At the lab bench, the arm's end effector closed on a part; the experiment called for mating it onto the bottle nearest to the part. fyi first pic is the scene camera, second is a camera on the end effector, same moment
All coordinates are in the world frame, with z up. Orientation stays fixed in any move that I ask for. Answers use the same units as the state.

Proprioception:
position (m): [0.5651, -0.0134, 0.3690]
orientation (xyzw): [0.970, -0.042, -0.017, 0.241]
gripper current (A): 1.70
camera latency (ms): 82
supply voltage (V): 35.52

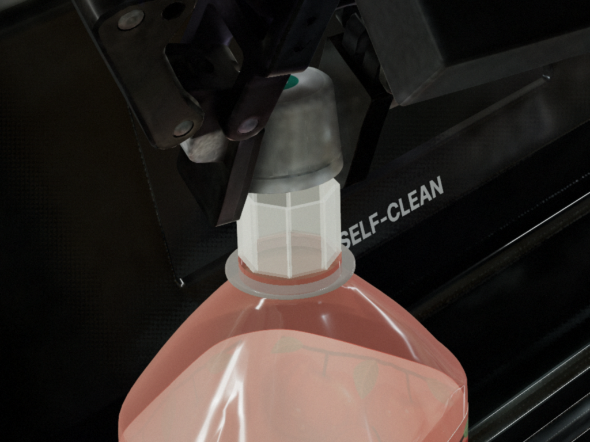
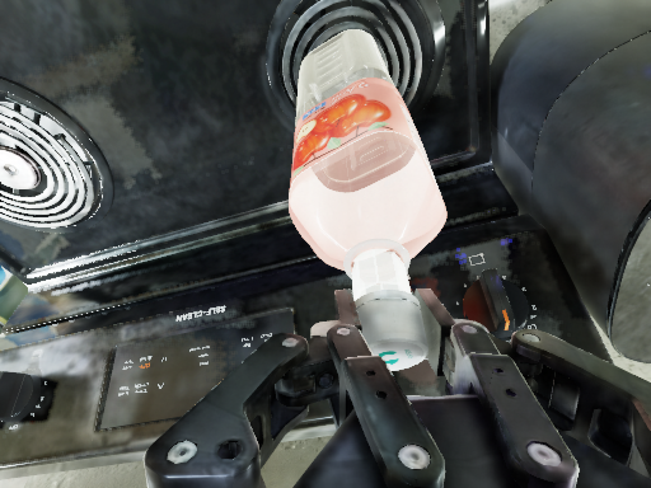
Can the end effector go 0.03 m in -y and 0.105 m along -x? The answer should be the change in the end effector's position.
[-0.1050, -0.0300, 0.0000]

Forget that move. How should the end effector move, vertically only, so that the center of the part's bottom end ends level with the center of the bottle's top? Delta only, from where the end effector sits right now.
[0.0000, 0.0000, -0.0036]

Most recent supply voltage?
35.52 V
